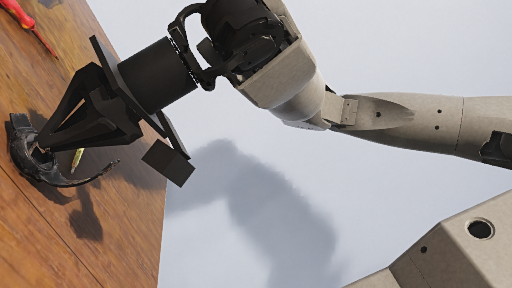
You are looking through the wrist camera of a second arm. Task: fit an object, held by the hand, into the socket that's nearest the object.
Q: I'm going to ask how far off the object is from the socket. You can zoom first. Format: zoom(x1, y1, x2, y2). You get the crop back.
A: zoom(0, 80, 100, 180)
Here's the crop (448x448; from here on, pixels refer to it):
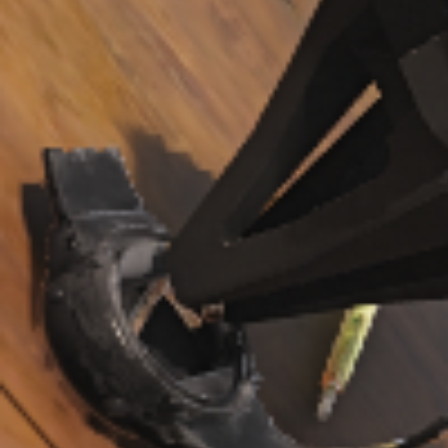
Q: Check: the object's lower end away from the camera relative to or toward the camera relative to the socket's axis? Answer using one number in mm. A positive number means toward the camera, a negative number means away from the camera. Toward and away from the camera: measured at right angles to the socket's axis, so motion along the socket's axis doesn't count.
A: -3
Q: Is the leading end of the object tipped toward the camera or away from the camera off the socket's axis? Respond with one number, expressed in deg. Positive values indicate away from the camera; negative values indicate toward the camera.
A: 4
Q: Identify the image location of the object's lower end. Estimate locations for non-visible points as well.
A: (188, 283)
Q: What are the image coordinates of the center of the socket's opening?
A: (182, 320)
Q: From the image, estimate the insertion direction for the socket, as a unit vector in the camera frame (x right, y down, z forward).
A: [-0.91, 0.42, 0.01]
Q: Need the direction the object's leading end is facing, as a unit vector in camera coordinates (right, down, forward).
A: [-0.95, 0.31, 0.06]
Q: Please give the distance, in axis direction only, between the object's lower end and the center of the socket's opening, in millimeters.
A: 4 mm
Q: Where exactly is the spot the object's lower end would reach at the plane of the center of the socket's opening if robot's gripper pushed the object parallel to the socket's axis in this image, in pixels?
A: (172, 290)
